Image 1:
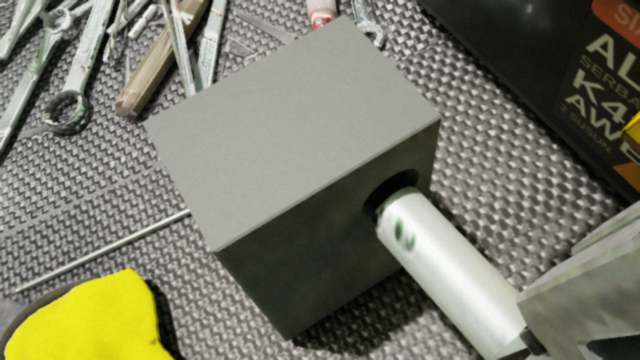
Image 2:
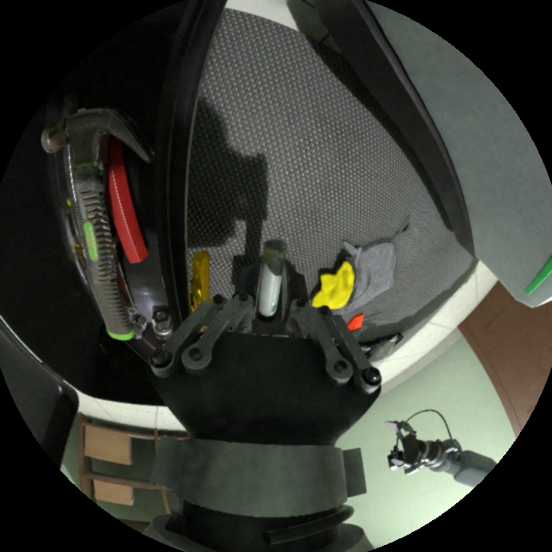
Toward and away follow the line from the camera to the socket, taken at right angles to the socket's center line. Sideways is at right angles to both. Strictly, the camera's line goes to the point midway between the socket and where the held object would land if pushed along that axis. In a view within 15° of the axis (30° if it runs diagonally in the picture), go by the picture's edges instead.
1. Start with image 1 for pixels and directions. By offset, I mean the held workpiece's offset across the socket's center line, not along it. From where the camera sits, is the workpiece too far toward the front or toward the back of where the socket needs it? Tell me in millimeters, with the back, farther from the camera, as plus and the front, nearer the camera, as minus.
+4 mm

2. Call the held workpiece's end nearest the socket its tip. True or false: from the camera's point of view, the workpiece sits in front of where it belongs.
False

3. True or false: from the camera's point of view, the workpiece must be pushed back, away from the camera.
False

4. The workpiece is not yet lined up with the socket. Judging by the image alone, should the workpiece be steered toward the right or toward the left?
Toward the right

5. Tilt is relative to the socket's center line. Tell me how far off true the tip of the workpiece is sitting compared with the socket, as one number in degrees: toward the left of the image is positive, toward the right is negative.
5°

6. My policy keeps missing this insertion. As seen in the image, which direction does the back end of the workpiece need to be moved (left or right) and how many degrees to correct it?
Left, 5 degrees

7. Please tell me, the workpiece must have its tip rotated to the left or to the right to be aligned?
To the right.

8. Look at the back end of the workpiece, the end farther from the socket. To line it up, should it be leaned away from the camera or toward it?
Toward it

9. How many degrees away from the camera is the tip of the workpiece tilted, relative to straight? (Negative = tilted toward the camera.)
-3°
